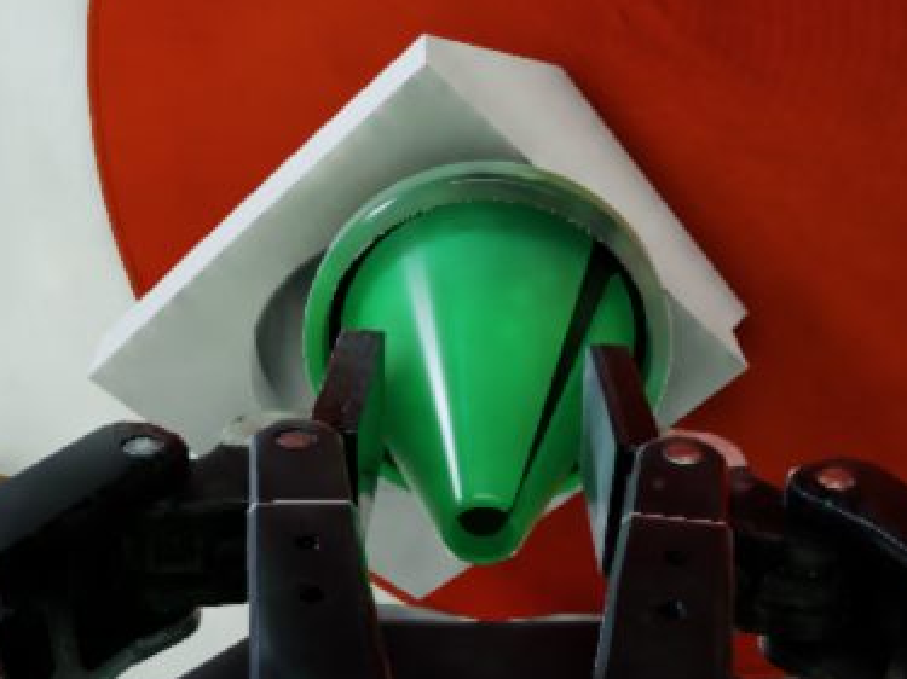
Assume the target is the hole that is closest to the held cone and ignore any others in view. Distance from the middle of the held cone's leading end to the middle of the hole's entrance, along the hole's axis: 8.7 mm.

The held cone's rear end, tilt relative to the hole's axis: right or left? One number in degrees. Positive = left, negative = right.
5
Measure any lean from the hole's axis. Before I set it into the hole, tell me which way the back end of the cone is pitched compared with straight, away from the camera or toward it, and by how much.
Toward the camera by 12°
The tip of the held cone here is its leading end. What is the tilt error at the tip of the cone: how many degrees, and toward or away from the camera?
12° away from the camera
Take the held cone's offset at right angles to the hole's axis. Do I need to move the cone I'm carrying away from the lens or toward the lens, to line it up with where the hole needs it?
I need to move it away from the lens.
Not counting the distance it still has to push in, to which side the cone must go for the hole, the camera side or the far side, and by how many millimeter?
To the far side, 15.2 mm.
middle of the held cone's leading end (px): (487, 333)
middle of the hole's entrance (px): (419, 372)
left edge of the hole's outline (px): (251, 384)
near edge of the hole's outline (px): (404, 226)
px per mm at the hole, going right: 4.8
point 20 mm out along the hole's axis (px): (423, 435)
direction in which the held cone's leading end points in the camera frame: [-0.01, -0.23, 0.97]
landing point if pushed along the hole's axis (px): (484, 307)
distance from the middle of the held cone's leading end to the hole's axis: 20.9 mm
